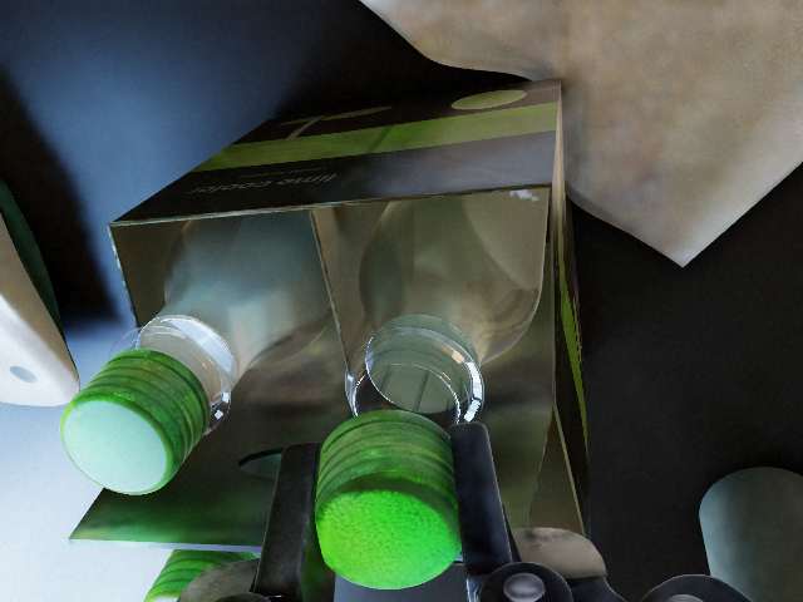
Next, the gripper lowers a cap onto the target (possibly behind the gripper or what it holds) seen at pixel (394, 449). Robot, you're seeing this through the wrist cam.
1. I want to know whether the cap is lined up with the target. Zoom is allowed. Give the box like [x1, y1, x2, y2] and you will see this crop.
[290, 390, 490, 590]
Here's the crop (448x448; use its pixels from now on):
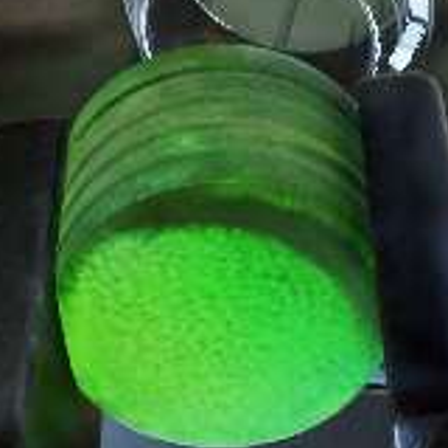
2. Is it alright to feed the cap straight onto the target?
No. Tilt the cap's back end 11.5° to the left and 3.9° further from the camera, pivoting on its leading end. Then slide it straight on.
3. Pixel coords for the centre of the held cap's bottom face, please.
(221, 173)
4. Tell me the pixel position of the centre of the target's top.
(232, 133)
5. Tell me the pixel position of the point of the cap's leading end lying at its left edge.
(65, 141)
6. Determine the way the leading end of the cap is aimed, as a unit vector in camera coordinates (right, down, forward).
[-0.02, -0.44, 0.90]
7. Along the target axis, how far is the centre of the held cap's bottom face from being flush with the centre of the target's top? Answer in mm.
5 mm
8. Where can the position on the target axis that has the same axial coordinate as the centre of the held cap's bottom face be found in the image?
(220, 171)
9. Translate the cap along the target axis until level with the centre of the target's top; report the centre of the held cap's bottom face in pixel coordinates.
(233, 135)
